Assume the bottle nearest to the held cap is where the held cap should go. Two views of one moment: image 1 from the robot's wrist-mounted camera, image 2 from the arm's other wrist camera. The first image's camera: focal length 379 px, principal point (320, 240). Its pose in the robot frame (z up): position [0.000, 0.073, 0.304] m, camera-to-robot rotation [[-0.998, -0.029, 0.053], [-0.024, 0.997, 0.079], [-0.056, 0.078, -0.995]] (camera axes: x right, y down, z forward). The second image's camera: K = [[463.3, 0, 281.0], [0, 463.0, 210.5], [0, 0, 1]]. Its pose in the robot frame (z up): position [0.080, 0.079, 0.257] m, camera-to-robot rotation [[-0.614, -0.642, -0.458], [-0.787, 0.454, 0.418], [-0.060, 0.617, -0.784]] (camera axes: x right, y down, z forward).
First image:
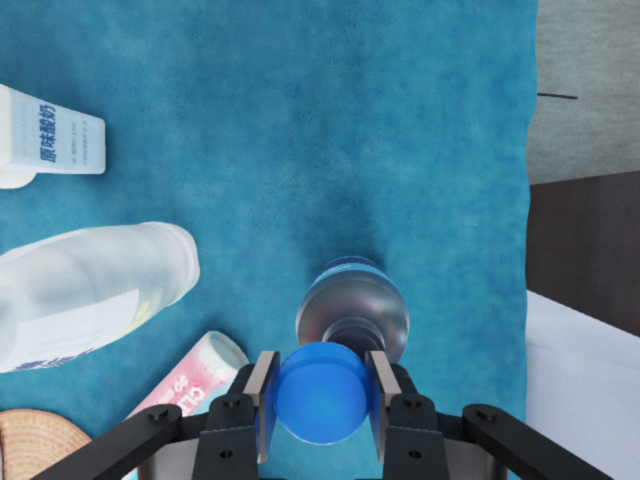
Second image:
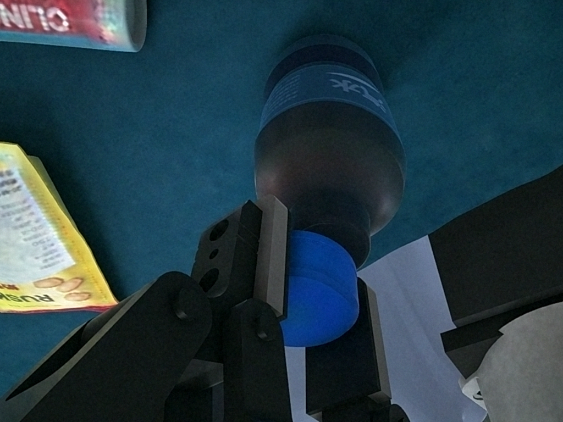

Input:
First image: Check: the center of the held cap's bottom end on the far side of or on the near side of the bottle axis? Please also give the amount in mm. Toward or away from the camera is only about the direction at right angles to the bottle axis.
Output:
far side, 2.2 mm
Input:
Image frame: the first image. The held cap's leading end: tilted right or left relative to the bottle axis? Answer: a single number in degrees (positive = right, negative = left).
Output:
-3
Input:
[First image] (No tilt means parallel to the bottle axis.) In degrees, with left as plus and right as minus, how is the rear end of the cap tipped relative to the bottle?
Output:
-3°
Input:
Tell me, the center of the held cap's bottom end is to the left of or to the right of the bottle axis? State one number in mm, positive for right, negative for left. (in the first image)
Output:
-12.6
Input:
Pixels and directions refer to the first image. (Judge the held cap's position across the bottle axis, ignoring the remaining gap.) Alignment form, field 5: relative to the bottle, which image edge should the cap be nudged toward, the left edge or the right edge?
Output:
Right edge
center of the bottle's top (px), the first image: (353, 359)
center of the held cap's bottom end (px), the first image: (322, 382)
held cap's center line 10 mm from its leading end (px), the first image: (322, 395)
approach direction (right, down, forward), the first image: [0.06, -0.08, 1.00]
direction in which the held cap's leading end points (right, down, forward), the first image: [0.00, -0.09, 1.00]
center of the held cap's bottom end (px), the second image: (297, 272)
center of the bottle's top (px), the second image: (328, 251)
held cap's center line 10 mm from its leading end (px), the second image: (297, 300)
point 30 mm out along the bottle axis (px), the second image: (330, 326)
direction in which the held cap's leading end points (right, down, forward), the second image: [0.03, -0.66, 0.75]
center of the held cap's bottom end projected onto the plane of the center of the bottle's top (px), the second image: (299, 230)
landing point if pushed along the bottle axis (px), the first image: (324, 363)
